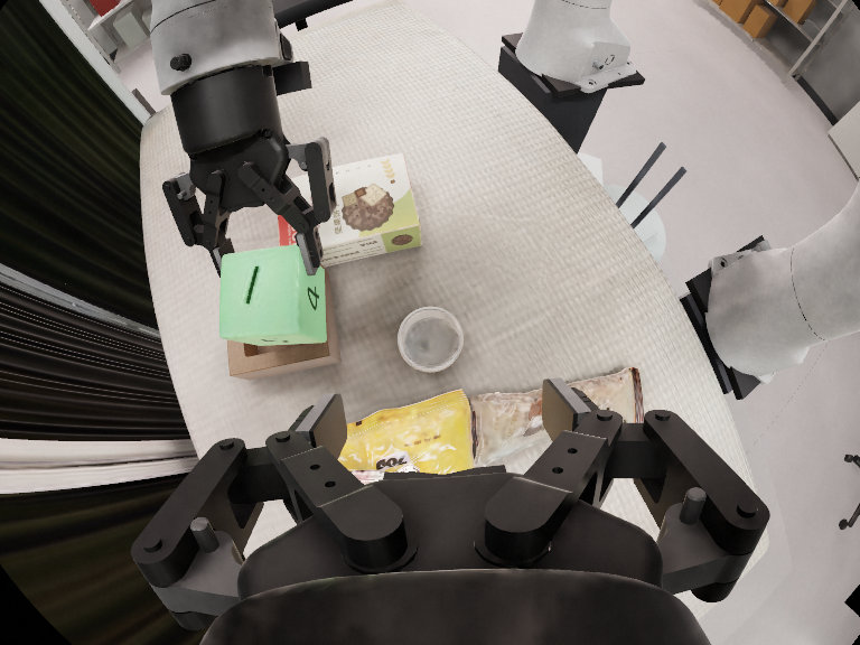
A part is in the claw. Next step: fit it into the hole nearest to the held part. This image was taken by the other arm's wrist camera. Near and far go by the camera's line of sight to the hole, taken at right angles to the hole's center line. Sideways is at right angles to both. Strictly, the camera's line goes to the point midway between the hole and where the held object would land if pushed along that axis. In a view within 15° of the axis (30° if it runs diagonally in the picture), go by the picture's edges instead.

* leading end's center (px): (290, 307)
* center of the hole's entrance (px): (271, 317)
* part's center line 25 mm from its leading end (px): (279, 302)
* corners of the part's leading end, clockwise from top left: (258, 275), (326, 268), (327, 342), (256, 345)
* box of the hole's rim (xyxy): [239, 277, 308, 357]
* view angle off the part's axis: 26 degrees
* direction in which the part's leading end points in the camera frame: [0.03, 0.14, 0.99]
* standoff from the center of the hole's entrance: 2.29 cm
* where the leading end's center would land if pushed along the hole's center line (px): (299, 313)
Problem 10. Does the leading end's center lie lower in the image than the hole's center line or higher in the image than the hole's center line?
higher
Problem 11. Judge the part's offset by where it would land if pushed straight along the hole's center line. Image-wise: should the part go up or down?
Down
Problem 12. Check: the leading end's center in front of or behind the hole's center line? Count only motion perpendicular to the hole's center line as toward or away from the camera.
in front
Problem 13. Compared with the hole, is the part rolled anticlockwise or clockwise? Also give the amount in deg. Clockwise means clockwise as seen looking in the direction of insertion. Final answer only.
9 degrees clockwise
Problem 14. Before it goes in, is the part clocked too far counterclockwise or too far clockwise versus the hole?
clockwise
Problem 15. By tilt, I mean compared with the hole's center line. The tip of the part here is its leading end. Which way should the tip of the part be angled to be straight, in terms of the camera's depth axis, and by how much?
Toward the camera, 3°
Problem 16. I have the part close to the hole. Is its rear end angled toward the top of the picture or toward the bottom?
Bottom
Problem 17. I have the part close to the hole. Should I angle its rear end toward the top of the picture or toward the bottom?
Top
